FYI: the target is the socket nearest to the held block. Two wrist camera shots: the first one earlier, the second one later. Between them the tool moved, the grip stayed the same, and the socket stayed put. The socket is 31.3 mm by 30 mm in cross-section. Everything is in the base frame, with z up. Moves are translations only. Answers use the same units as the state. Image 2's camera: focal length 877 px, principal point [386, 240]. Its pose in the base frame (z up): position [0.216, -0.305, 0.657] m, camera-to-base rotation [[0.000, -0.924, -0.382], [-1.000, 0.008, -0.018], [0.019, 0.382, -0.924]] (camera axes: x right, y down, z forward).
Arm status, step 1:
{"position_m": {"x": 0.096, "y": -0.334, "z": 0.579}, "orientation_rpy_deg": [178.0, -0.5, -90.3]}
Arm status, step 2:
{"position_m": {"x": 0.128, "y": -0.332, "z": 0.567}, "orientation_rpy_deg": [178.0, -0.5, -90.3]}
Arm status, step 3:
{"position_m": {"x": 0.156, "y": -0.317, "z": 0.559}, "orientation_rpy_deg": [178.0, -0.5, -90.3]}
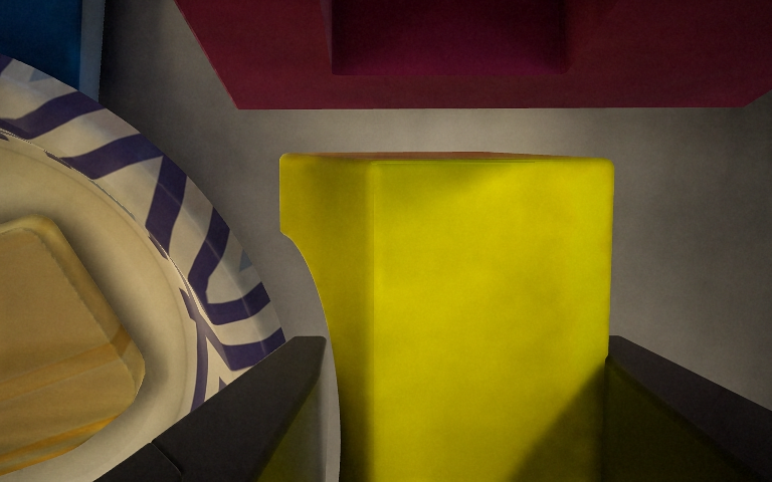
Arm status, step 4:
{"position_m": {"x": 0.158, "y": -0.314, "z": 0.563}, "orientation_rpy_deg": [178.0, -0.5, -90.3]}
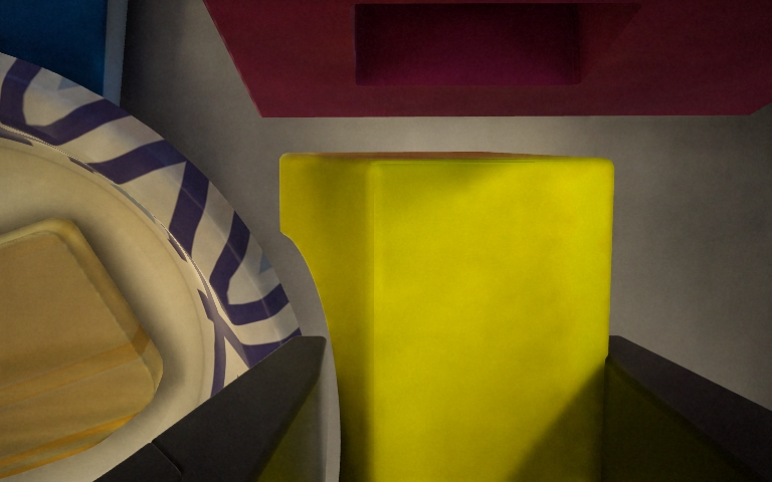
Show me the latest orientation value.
[178.0, -0.5, -90.3]
